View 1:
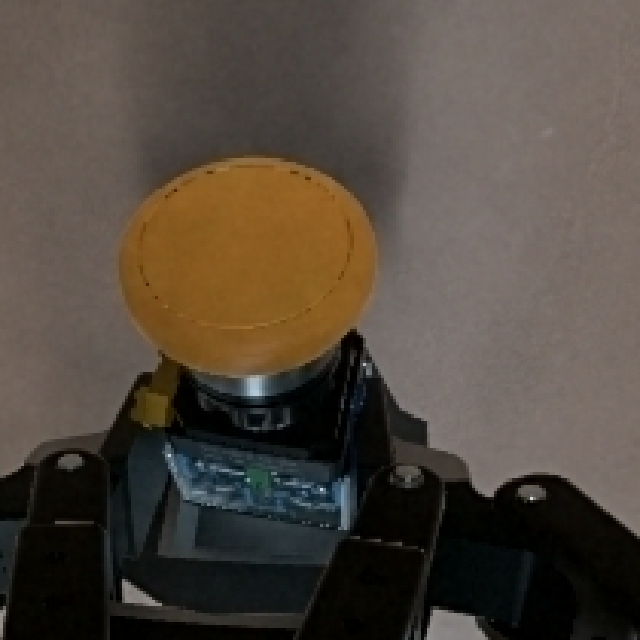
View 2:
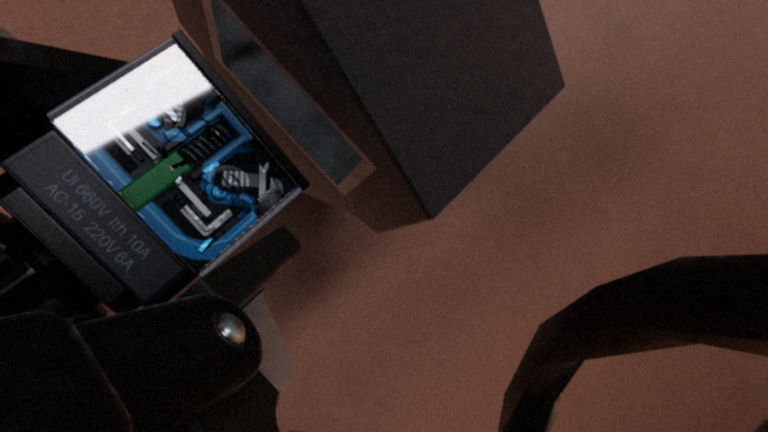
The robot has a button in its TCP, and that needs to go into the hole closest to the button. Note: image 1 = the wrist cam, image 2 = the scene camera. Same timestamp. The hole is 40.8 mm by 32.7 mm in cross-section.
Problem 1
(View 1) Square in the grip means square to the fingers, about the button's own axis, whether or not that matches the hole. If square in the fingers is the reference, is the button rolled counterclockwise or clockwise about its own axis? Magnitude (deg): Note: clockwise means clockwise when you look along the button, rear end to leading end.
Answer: Clockwise, 10 degrees
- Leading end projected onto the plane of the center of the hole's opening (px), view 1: (282, 487)
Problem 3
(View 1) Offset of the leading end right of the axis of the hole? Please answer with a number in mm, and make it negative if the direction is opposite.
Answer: 3
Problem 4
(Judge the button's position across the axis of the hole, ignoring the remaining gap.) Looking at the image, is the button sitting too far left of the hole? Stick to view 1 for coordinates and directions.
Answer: No
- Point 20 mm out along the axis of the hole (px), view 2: (211, 165)
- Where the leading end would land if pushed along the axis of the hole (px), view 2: (274, 96)
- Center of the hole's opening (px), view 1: (269, 491)
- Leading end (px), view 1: (279, 462)
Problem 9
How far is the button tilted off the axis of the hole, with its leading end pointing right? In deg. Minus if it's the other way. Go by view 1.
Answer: 1
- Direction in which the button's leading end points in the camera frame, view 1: [0.01, 0.72, 0.69]
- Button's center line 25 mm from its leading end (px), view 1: (270, 410)
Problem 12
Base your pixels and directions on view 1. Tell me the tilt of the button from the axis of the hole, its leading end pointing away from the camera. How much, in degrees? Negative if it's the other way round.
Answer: 8
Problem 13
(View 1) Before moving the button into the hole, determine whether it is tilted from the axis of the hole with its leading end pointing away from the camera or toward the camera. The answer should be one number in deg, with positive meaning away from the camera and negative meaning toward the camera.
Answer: 8
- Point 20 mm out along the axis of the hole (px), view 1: (262, 443)
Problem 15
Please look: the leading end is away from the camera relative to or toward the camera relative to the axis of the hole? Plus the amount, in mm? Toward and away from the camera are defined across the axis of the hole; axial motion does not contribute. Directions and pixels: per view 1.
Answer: Away, 1 mm
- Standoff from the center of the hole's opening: 11 mm
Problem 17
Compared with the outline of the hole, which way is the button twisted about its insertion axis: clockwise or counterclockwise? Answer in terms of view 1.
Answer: It's twisted clockwise.
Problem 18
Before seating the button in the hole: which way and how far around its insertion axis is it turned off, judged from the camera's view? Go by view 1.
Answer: clockwise 9°
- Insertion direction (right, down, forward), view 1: [0.01, 0.82, 0.58]
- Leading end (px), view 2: (236, 128)
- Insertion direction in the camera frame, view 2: [0.70, -0.68, 0.24]
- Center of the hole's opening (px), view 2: (283, 104)
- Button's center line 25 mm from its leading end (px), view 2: (136, 203)
